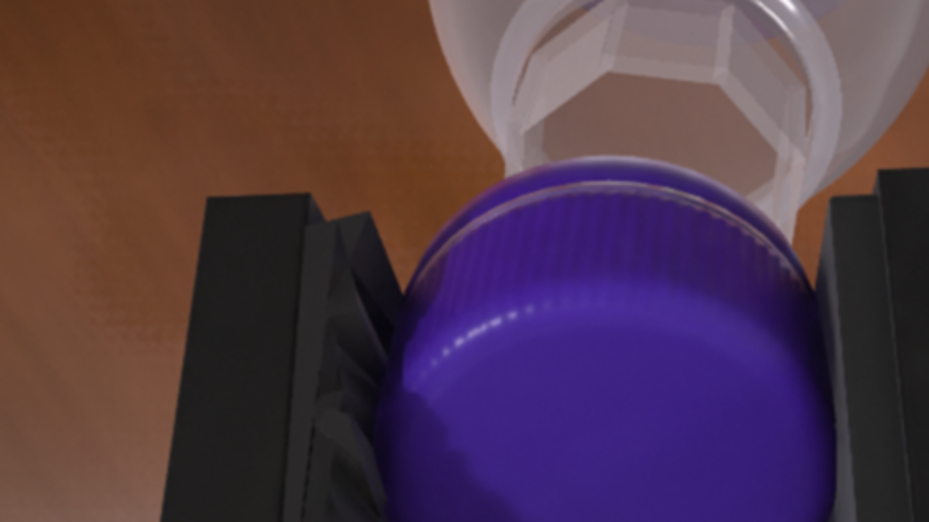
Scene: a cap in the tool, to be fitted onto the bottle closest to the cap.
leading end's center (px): (609, 335)
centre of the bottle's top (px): (650, 194)
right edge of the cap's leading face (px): (814, 358)
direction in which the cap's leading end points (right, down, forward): [0.00, -0.50, 0.87]
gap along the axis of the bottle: 14 mm
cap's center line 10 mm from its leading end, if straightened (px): (594, 421)

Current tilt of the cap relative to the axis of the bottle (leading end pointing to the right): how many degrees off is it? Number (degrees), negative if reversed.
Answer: -5

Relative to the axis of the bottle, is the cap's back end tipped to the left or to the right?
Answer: right

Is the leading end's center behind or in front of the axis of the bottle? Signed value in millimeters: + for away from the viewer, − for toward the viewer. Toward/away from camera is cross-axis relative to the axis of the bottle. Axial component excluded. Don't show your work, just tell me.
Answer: 4

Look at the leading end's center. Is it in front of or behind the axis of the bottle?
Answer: behind
